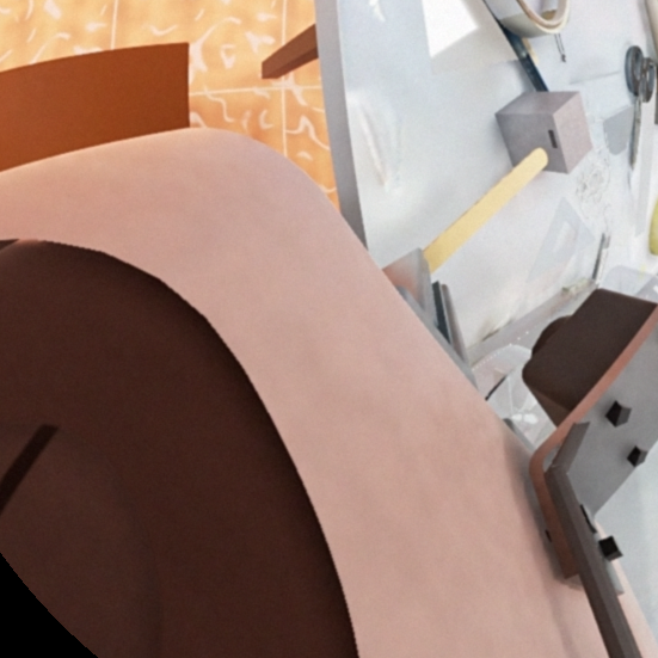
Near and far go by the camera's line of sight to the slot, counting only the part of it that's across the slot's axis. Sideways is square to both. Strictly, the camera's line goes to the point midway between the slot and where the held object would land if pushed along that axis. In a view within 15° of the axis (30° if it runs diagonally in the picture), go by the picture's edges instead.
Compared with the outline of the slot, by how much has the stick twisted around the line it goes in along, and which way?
Anticlockwise, 14°.
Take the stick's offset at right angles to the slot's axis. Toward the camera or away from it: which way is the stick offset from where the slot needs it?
Toward
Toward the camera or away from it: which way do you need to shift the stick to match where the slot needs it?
Away
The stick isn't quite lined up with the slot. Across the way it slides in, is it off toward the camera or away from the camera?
toward
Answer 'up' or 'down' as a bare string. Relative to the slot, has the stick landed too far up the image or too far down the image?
down
